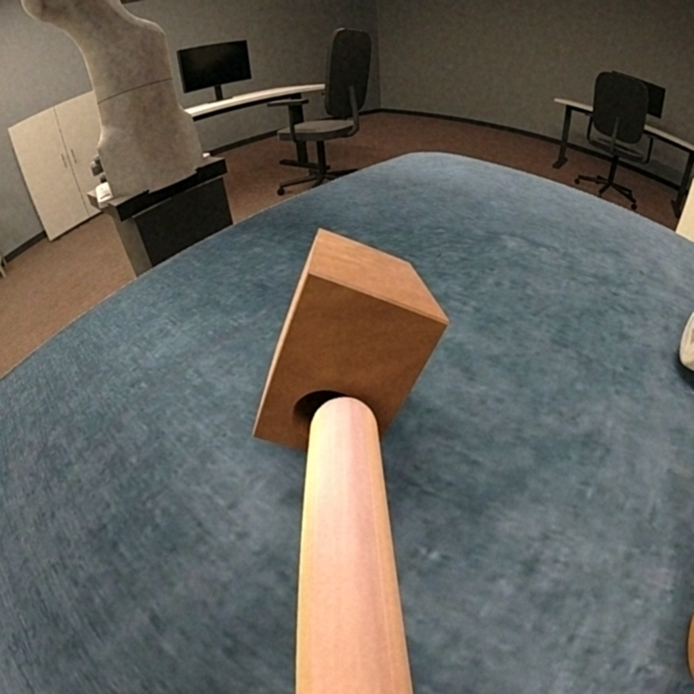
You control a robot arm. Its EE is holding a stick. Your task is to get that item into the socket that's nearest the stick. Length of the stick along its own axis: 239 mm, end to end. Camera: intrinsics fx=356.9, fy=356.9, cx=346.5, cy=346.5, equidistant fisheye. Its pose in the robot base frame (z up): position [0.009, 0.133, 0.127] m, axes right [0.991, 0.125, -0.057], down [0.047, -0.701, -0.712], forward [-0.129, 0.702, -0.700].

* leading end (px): (343, 415)
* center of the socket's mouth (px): (327, 418)
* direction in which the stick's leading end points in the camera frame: [-0.04, -0.46, 0.89]
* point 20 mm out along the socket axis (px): (325, 480)
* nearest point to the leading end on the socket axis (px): (327, 422)
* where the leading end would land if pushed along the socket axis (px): (343, 411)
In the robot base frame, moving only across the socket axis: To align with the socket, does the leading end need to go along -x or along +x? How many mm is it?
-x, 4.0 mm
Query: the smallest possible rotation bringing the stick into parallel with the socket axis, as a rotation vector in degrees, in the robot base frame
[1, 0, -1]
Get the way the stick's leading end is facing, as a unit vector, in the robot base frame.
[-0.18, 0.94, -0.29]
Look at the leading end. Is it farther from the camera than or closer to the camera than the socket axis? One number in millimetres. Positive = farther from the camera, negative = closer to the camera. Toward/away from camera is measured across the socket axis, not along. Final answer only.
-2.2
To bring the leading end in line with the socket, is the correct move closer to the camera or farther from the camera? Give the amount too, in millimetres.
farther, 2.2 mm
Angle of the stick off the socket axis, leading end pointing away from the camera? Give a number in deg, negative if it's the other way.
1
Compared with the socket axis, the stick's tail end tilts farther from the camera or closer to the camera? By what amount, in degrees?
closer, 1°
